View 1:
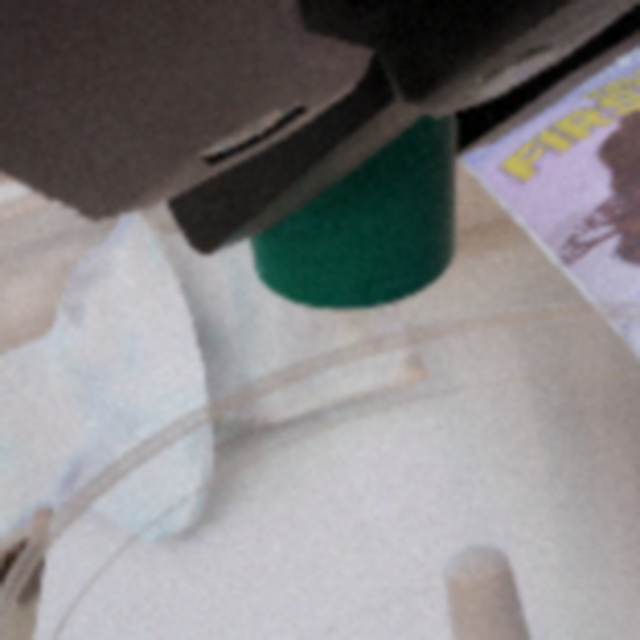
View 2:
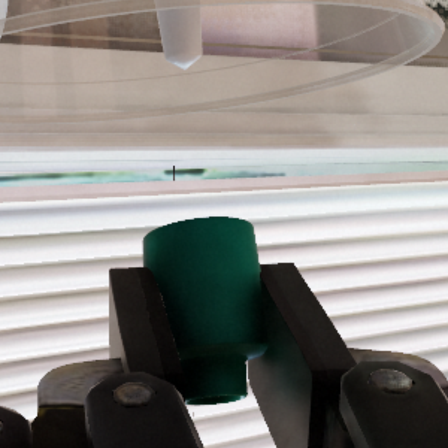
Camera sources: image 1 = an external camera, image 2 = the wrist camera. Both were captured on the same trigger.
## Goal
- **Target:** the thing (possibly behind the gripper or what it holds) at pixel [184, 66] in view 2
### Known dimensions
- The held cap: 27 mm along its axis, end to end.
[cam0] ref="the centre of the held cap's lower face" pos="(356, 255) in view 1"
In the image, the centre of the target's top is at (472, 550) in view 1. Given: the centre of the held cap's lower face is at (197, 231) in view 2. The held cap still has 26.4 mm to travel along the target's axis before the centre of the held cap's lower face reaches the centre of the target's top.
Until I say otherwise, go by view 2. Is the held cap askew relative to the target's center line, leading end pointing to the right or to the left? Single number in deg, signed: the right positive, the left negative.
0
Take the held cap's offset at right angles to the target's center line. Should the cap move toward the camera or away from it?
toward
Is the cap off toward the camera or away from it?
away
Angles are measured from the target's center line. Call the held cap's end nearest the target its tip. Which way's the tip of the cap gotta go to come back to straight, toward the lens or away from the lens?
Toward
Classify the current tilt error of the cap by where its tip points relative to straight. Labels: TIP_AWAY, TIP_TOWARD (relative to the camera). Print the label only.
TIP_AWAY
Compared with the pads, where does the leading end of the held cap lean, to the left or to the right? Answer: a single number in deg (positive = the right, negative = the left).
0
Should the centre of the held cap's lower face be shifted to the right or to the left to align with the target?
right
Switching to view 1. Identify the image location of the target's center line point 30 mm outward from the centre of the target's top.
(386, 220)
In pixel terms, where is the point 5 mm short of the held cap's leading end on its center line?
(351, 201)
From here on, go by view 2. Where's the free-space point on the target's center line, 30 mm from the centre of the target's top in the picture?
(203, 253)
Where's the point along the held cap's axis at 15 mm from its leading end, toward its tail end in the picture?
(205, 322)
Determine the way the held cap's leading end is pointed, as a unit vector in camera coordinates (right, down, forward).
[-0.06, -0.93, 0.36]
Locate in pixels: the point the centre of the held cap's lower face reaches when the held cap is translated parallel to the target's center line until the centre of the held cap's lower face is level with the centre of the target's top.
(181, 72)
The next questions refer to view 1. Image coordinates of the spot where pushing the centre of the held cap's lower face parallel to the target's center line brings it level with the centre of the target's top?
(432, 533)
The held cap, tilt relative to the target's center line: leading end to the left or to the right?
left
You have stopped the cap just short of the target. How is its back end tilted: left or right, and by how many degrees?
Right, 11°
